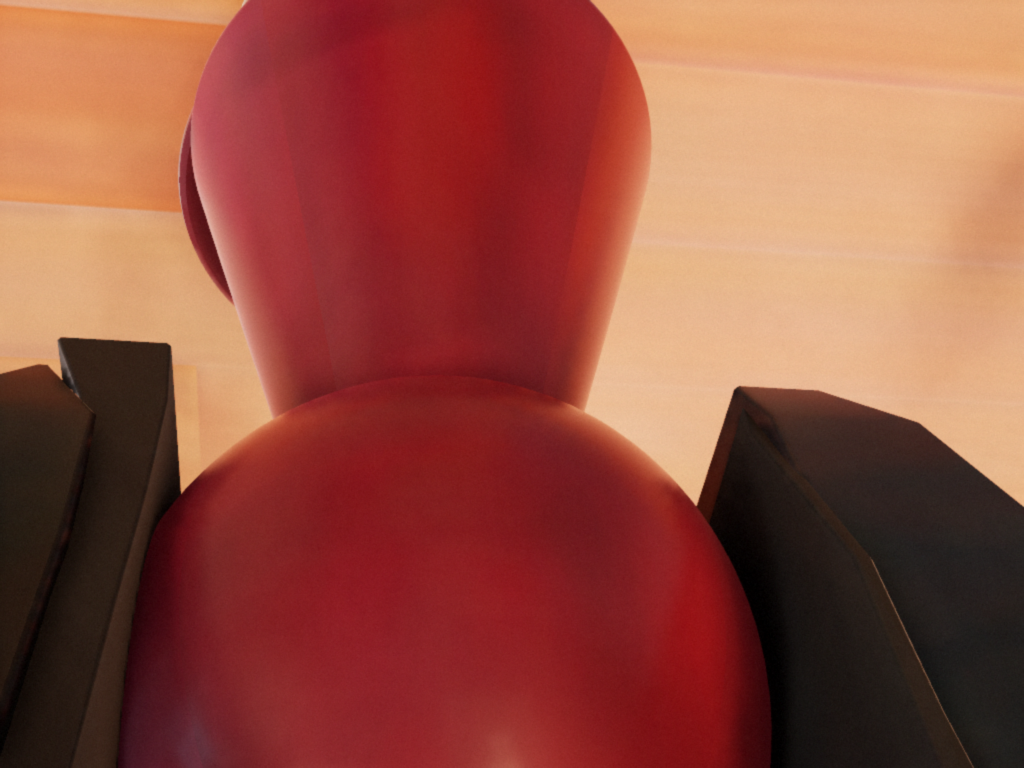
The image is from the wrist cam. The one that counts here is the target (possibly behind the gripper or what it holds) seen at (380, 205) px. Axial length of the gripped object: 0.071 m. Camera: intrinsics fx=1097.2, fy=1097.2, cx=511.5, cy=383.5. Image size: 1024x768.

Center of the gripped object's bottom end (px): [425, 159]
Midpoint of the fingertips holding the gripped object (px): [432, 523]
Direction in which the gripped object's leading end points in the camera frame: [-0.07, -0.64, 0.77]
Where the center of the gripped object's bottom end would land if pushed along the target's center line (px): [420, 98]
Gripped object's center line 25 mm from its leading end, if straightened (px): [435, 300]

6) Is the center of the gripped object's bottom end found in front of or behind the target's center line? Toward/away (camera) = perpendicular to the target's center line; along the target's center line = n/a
In front

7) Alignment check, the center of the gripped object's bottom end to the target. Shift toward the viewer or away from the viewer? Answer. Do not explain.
Away

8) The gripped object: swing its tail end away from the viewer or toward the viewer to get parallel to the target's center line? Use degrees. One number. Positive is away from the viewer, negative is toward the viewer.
-6

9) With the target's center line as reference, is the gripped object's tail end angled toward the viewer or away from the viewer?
Away
